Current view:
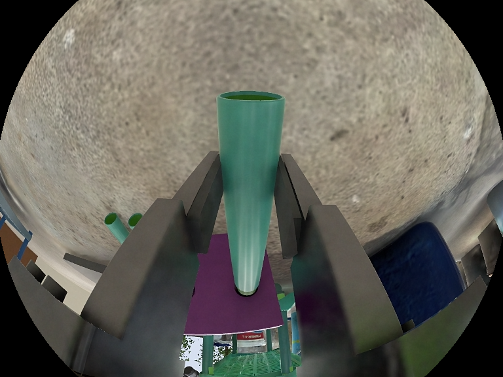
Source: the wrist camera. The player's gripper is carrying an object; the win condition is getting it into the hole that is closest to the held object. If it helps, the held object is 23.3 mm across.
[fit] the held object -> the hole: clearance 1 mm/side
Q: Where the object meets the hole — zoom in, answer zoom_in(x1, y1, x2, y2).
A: zoom_in(200, 230, 300, 330)
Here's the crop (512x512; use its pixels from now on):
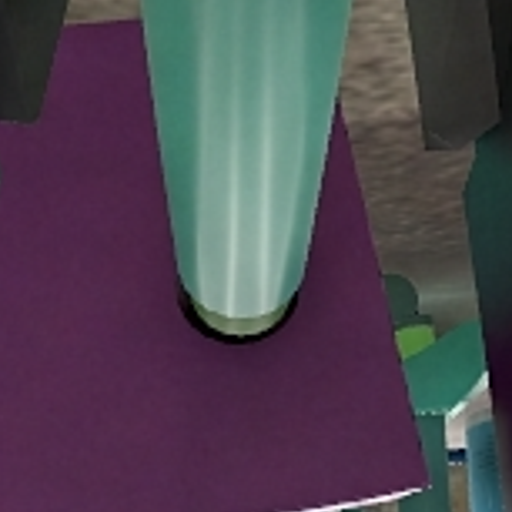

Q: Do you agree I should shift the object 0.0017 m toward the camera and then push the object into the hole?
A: No. That move goes the wrong way. Tilt the object's back end 3 degrees toward the camera, pivoting on its leading end. Move the object 0.0017 m away from the camera. Then push it straight in.
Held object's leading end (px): (240,291)
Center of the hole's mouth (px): (237,286)
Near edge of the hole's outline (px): (236,344)
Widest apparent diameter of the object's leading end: 100 px
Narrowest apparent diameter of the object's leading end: 89 px
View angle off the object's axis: 19 degrees
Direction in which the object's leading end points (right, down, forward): [-0.03, 0.78, 0.63]

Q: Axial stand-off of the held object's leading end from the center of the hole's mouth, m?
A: Hard to tell at this size: roughly 0.0000 to 0.0170 m. A closer look would settle it.
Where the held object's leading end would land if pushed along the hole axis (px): (240,294)
